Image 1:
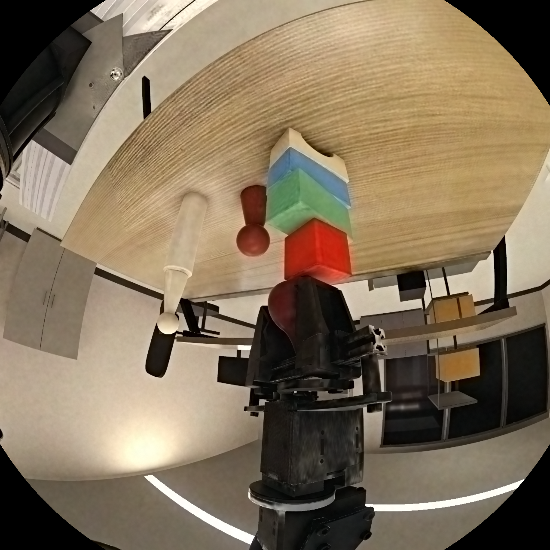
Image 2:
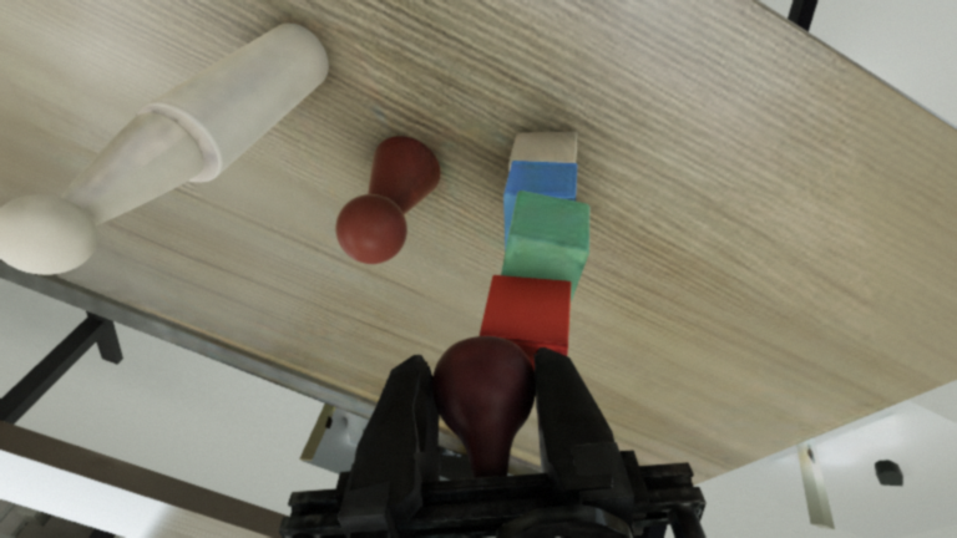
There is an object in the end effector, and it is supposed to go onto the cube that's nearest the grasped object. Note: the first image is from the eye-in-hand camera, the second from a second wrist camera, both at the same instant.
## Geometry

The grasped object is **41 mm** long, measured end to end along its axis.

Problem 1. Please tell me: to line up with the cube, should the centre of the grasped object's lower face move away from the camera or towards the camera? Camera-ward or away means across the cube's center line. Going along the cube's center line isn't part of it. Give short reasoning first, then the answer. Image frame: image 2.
Image 2: leading end at [482, 361], cube at [523, 366]
Image 1: leading end at [293, 290], cube at [318, 278]
Let g be the gap along the axis, d the offset away from image 2's camera, and s the offset to the right in image 2
s ≈ -14.0 mm
In image 2 it looks 0.6 mm out along the axis: 0.82 g + 0.57 d + 0.03 s = 0.6
In image 1 it looks -15.3 mm across the axis (right is positive): 0.62 d + 0.78 s = -15.3
Solving: g = 6.2 mm, d = -7.1 mm
Answer: away
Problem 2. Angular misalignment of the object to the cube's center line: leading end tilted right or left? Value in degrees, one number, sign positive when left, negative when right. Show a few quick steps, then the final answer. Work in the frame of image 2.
Leading end at [482, 361]
30 mm back along its center line: [488, 449]
If it were straight, that would be at [464, 447]
The difference has a component of 24.3 px right
At about 3.51 px/mm, that's 24.3 / 3.51 = 6.9 mm
Its rear end leans asin(6.9 / 30) = 13° that way, so its leading end points left
Answer: +13
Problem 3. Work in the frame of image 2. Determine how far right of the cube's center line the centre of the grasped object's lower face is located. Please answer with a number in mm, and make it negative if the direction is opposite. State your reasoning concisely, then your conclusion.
Leading end at [482, 361], cube at [523, 366]
Gap along the axis ≈ 6.1 mm
Pushed straight on, it lands at [485, 347]
Its miss has a component of 40.7 px left
Scale that way ≈ 2.9 px/mm
Offset = 40.7 / 2.9 = 14.0 mm
Answer: -14.0
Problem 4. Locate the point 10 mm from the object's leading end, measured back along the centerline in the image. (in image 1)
[296, 305]
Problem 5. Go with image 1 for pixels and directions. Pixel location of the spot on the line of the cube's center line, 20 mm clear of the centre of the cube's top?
[319, 311]
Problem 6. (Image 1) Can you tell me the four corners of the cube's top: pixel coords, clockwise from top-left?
[283, 279], [316, 263], [353, 276], [319, 289]
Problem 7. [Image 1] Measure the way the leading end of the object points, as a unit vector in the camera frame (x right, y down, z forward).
[-0.11, -0.84, 0.53]
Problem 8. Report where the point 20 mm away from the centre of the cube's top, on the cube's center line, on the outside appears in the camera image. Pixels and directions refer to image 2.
[516, 417]
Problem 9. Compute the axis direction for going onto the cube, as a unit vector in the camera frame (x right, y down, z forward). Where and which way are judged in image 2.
[0.18, -0.67, 0.72]
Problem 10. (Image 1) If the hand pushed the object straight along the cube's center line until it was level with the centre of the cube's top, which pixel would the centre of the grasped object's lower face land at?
[293, 281]
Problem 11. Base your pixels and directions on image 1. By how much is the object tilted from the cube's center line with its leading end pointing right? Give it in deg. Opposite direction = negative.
-10
